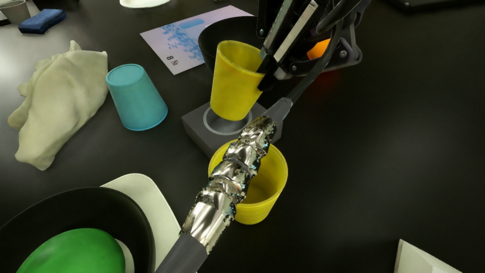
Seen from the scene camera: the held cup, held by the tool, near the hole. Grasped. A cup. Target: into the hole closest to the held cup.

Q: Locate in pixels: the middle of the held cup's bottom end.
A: (228, 108)
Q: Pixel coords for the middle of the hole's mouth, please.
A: (227, 116)
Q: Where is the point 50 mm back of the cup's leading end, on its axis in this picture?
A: (239, 79)
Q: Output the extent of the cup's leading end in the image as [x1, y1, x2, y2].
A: [209, 96, 245, 121]
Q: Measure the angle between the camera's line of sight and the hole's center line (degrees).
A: 45.1°
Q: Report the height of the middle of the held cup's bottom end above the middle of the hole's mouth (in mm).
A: 11.0 mm
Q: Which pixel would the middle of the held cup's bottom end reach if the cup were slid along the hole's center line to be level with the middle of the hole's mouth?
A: (228, 113)
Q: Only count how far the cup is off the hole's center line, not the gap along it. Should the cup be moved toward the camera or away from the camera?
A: toward the camera
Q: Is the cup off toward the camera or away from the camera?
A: away from the camera
